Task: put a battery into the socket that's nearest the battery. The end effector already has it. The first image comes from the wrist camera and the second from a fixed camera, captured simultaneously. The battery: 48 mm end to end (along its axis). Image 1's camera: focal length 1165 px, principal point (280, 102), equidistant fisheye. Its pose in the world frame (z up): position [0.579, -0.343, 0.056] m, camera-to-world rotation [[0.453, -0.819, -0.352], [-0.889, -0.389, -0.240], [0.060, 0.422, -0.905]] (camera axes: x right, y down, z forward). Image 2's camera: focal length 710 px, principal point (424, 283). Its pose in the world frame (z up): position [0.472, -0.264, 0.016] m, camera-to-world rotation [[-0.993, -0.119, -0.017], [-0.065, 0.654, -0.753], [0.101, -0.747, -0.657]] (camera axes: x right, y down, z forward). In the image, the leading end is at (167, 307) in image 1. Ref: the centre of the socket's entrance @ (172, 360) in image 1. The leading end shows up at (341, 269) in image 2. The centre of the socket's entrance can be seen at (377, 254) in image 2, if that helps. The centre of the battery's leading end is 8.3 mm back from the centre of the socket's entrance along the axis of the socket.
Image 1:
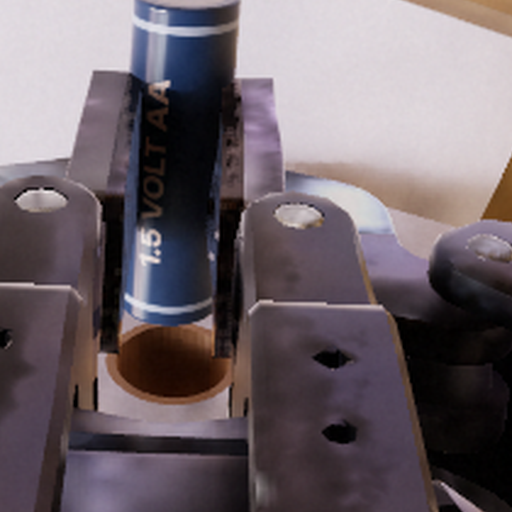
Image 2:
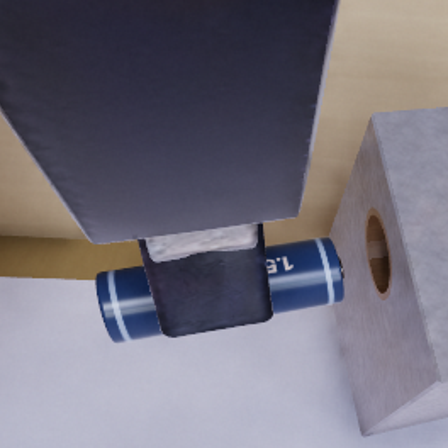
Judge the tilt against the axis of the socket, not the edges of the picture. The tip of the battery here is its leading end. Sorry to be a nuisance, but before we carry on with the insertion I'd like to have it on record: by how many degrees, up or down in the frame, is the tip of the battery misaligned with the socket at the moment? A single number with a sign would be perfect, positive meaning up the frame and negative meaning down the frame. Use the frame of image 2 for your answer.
+2°

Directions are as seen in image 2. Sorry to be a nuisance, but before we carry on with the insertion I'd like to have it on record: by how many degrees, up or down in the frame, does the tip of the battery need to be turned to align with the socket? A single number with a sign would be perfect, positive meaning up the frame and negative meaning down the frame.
-2°

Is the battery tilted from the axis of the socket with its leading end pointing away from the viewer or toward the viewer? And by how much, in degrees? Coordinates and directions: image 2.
Toward, 4°

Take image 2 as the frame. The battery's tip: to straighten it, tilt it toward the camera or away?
Away, by 4°.

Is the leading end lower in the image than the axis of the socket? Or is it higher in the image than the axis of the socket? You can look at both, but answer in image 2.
Lower

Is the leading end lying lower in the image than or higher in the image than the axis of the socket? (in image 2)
Lower
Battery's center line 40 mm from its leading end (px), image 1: (180, 49)
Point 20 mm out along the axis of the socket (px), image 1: (174, 247)
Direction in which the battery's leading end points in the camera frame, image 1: [-0.08, 0.93, 0.36]
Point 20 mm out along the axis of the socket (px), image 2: (286, 268)
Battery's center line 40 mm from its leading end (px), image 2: (148, 304)
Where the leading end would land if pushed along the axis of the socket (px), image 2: (378, 264)
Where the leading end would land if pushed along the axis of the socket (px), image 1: (166, 352)
